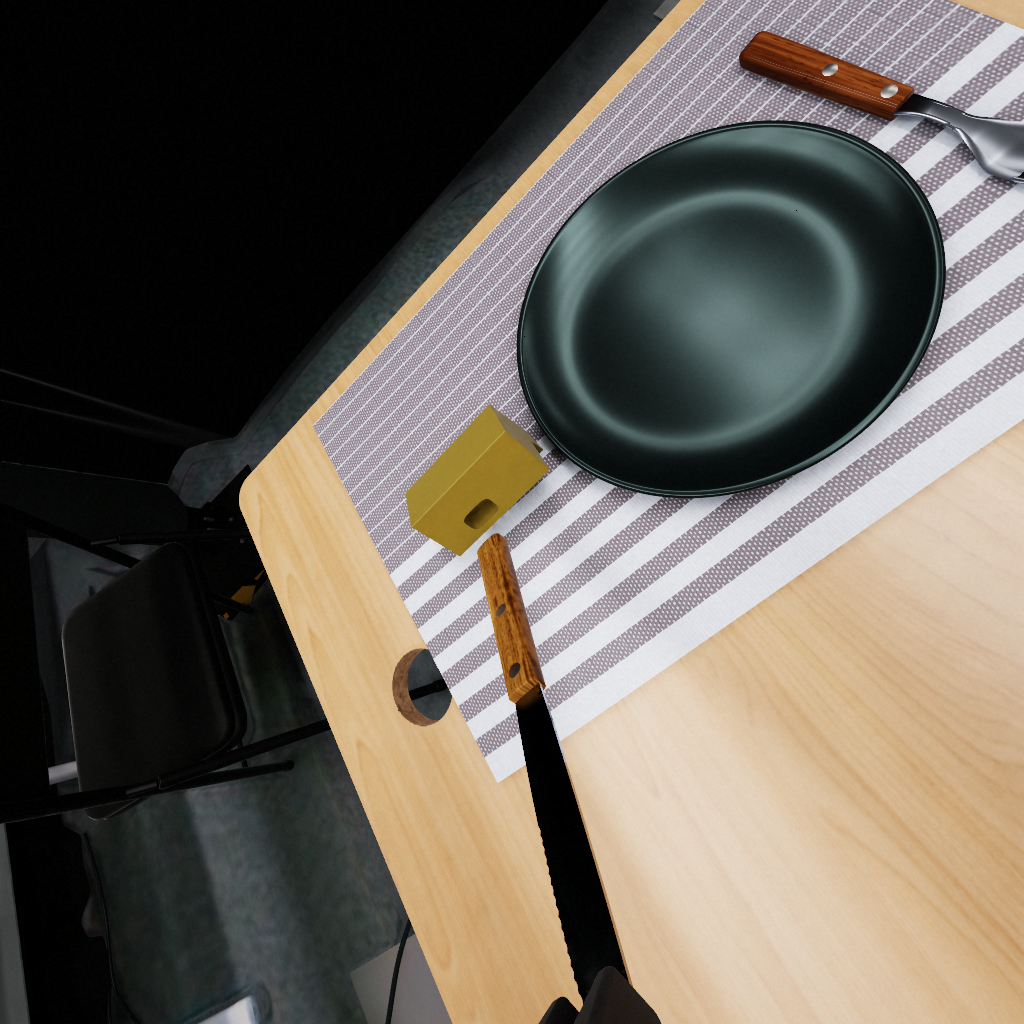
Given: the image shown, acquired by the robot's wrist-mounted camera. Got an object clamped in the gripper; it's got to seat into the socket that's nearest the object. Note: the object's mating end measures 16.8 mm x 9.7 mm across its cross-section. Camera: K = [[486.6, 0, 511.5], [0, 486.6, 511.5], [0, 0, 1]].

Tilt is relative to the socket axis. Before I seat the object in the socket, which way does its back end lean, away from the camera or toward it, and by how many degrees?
Toward the camera, by 6 degrees.
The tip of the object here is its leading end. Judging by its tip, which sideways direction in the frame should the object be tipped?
Left
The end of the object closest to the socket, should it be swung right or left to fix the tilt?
It should be swung left.
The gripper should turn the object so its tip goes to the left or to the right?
So the tip goes to the left.
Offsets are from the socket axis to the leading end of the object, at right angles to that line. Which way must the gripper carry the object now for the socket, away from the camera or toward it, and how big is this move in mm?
Toward the camera, 6.7 mm.
